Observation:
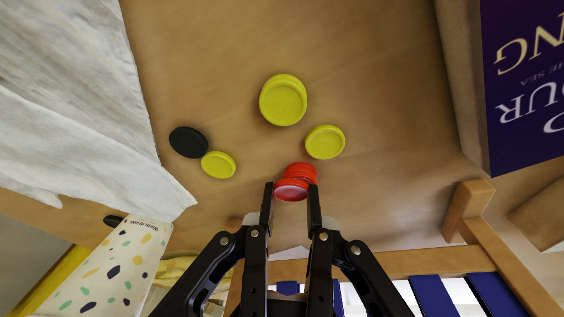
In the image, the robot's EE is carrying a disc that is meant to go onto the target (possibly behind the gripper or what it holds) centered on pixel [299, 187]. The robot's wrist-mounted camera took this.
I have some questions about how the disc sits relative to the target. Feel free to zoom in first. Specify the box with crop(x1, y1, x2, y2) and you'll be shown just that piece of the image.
crop(230, 130, 330, 230)
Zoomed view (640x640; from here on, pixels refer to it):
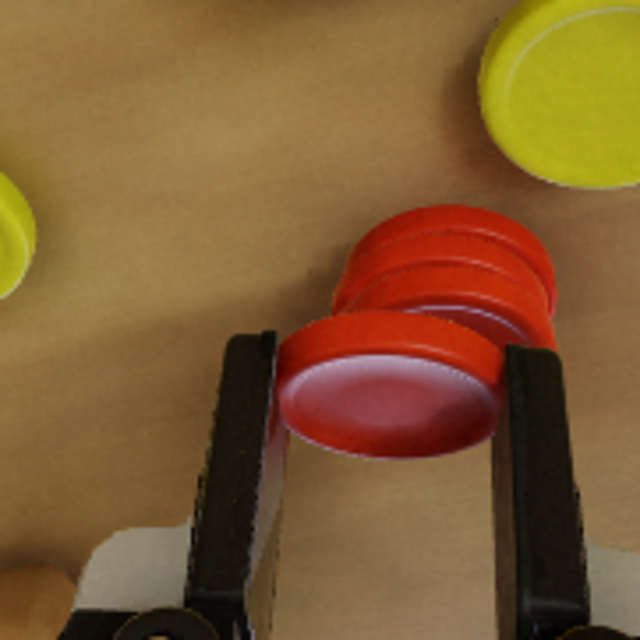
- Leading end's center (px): x=389, y=371
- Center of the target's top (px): x=444, y=370
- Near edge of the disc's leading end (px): x=387, y=307
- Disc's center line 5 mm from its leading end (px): x=388, y=405
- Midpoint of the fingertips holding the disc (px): x=388, y=377
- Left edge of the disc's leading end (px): x=271, y=367
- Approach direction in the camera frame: [0.06, -0.66, 0.75]
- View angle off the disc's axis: 61 degrees
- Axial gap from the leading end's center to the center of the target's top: 6.7 mm
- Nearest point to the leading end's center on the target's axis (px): x=444, y=408
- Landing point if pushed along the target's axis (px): x=391, y=333
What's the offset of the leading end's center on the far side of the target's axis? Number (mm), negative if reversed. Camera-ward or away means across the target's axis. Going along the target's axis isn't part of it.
-7.8
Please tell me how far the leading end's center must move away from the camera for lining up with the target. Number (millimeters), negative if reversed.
7.8
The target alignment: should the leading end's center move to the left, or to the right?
Right
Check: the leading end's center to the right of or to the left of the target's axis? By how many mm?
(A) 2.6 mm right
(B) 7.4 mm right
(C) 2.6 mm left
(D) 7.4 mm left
D
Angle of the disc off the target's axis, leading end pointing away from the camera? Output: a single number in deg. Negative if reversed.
-10
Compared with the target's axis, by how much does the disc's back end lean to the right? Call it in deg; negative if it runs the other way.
-1
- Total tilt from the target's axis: 11 degrees
